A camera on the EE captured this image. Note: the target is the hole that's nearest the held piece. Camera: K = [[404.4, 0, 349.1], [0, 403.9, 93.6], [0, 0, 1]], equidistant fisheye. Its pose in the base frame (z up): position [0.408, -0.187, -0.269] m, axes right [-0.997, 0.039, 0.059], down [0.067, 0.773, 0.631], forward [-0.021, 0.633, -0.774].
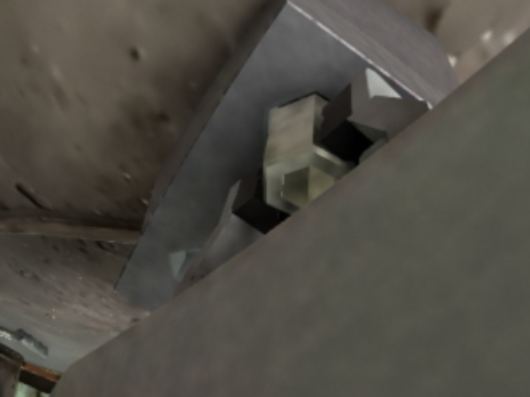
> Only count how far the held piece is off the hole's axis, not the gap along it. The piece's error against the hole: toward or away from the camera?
Toward
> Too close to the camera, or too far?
Too close.
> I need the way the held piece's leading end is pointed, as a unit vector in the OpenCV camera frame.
[-0.05, -0.49, 0.87]
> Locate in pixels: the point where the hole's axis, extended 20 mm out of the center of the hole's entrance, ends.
(300, 178)
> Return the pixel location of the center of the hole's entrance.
(311, 138)
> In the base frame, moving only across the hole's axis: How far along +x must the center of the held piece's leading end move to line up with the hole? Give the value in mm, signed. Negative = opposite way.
0.8
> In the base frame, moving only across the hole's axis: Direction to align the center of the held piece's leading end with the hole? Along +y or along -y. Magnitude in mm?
3.1 mm +y
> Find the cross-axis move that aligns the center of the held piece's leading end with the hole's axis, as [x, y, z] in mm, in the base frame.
[0.8, 3.1, 0.9]
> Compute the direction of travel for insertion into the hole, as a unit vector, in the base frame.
[-0.09, 0.30, -0.95]
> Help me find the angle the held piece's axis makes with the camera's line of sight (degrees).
35
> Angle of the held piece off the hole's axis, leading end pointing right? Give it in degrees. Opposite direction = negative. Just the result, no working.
-7
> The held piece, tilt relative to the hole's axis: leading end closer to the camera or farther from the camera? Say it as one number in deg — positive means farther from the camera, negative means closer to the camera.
-6
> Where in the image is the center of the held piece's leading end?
(311, 132)
